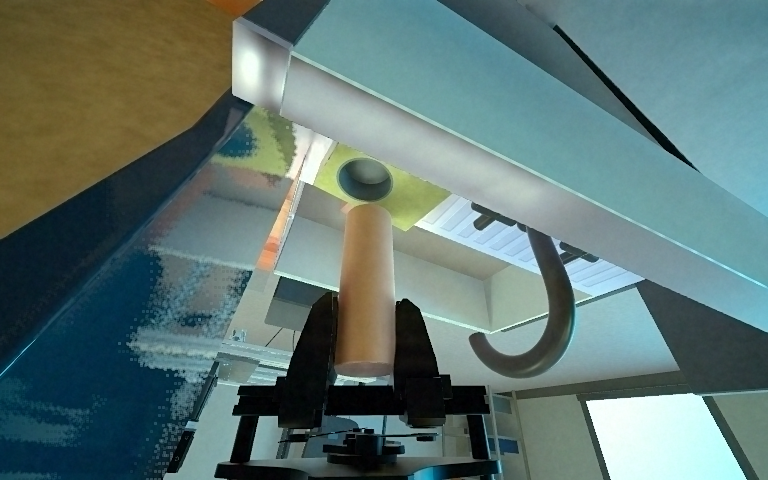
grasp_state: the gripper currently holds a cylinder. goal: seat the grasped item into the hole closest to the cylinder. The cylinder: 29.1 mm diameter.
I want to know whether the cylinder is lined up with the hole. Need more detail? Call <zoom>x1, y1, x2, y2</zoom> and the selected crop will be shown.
<zoom>190, 120, 520, 450</zoom>
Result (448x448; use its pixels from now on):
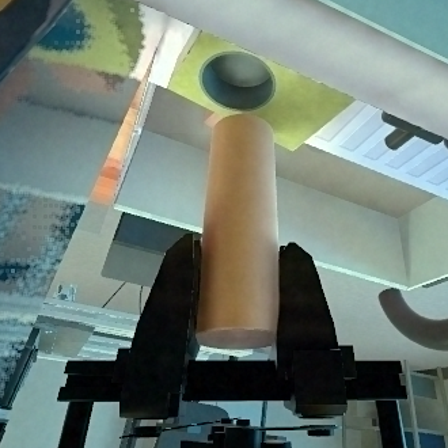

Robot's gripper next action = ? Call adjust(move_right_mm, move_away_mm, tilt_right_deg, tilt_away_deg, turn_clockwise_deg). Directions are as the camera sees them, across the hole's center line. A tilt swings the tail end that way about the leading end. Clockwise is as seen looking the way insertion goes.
adjust(-6.7, -17.5, -6, 2, 0)

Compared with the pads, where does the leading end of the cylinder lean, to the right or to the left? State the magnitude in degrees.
0°
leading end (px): (243, 135)
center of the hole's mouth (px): (237, 83)
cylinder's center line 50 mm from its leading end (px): (240, 231)
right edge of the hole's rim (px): (272, 90)
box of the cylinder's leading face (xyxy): [212, 113, 273, 155]
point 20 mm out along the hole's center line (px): (231, 115)
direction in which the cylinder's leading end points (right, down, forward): [-0.02, -0.79, 0.62]

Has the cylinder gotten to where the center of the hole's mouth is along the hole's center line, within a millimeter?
no
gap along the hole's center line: 0.0153 m
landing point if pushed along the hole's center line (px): (246, 112)
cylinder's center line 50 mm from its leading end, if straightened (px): (227, 231)
